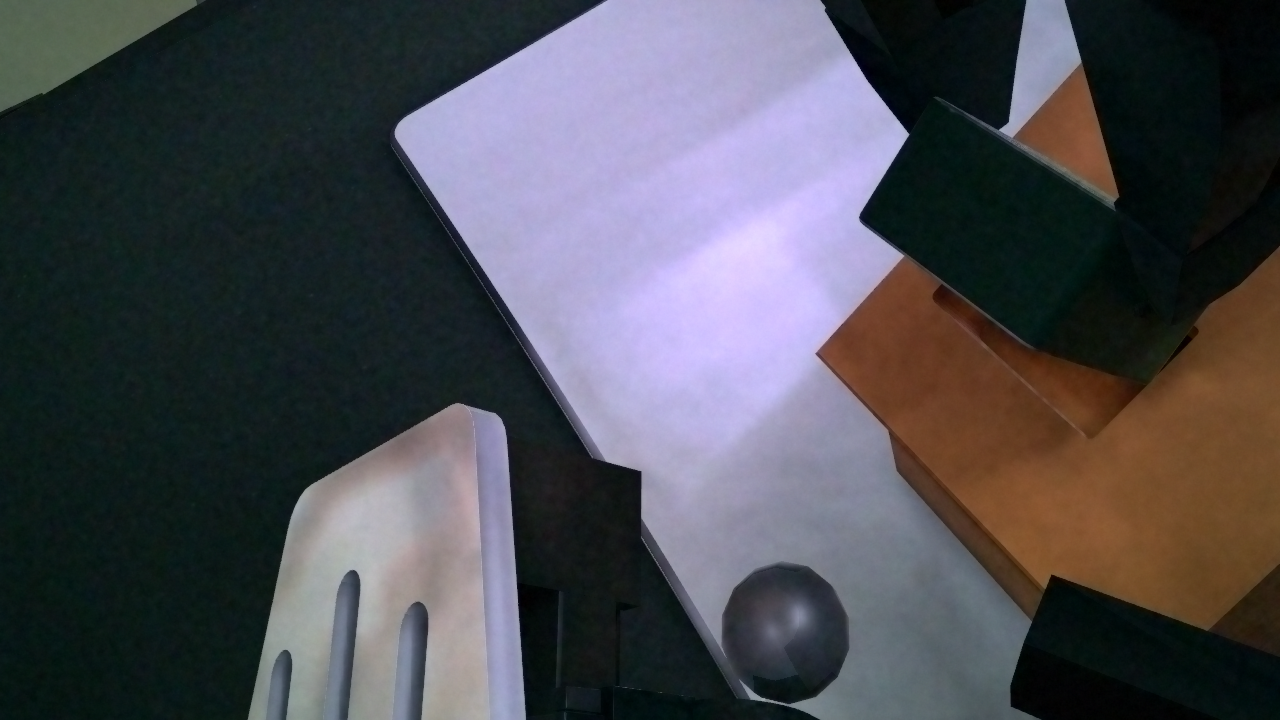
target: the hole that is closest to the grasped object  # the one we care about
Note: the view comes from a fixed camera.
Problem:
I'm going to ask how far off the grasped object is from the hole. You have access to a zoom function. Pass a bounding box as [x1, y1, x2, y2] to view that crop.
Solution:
[710, 60, 1280, 630]
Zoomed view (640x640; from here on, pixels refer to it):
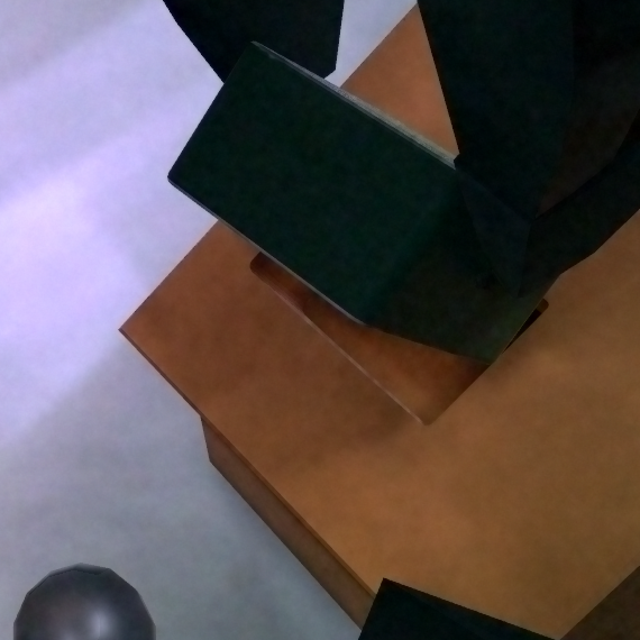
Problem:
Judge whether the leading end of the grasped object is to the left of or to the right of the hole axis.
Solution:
right
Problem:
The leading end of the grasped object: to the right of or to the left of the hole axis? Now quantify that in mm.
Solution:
right, 11.6 mm
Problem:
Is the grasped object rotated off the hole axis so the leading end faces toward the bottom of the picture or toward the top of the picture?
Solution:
up
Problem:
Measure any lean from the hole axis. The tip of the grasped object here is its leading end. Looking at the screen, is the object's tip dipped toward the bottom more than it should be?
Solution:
No
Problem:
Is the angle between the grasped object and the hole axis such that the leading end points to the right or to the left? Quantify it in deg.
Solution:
right, 10.7°
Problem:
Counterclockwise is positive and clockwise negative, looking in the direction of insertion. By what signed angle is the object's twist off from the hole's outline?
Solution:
+3.7°
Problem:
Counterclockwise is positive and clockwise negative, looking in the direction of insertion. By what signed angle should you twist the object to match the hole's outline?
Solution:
-3.7°
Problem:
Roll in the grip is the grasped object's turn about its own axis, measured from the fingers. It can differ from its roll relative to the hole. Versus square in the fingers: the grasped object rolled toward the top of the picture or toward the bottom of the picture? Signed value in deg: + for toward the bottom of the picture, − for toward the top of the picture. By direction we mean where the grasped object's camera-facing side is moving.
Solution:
-3.6
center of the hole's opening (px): (388, 283)
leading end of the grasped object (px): (439, 236)
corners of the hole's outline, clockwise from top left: (354, 150), (552, 302), (425, 430), (245, 266)
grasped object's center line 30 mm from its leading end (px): (323, 184)
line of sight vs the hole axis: 27.6°
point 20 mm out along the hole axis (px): (339, 236)
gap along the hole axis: 13.2 mm
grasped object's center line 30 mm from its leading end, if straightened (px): (363, 149)
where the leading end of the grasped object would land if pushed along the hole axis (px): (467, 268)
